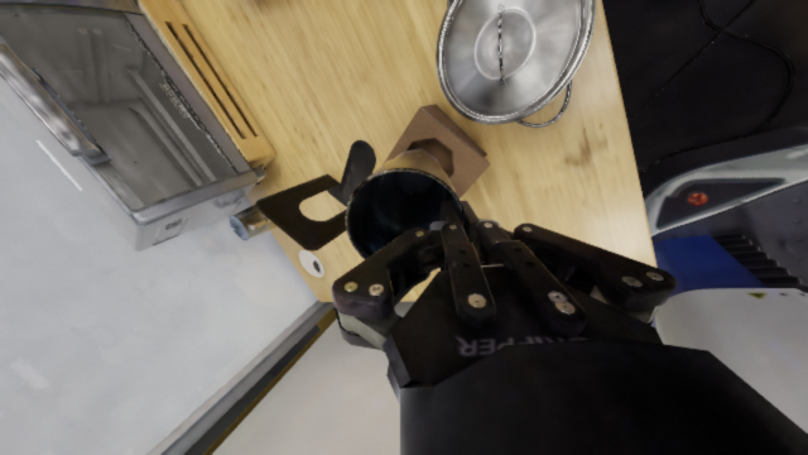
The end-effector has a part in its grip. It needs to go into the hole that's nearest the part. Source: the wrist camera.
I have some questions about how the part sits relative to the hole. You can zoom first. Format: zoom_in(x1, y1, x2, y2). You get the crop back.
zoom_in(320, 70, 500, 250)
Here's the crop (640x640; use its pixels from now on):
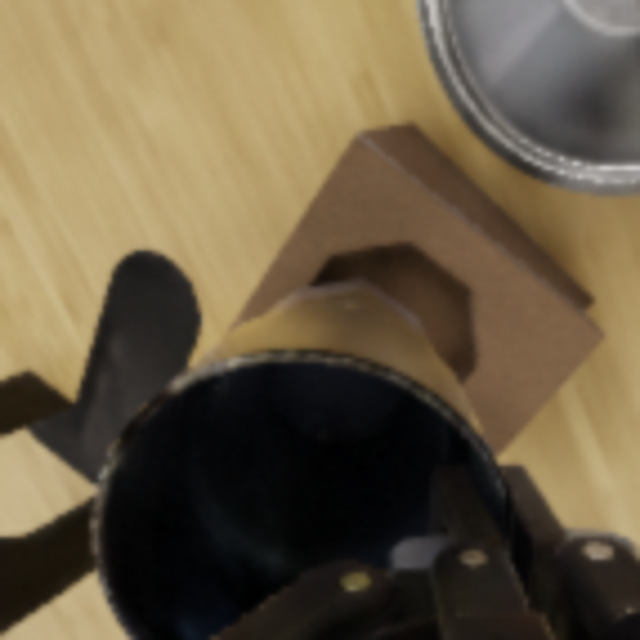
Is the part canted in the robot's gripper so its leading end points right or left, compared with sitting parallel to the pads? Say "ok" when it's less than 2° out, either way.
Right
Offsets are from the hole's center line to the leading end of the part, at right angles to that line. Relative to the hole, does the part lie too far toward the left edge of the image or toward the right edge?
It lies too far toward the left edge.
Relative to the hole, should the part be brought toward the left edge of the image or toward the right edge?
It should be brought toward the right edge.
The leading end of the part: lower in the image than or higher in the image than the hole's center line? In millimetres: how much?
Lower, 6.3 mm
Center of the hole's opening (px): (382, 343)
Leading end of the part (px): (342, 365)
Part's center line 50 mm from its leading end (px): (331, 416)
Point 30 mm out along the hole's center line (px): (381, 369)
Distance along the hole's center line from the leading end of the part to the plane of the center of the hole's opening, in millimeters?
Can't tell exactly when looking along the axis: roughly 0 to 22 mm. A side view would help.
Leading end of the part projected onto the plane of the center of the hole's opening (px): (343, 362)
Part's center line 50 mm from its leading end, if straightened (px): (333, 417)
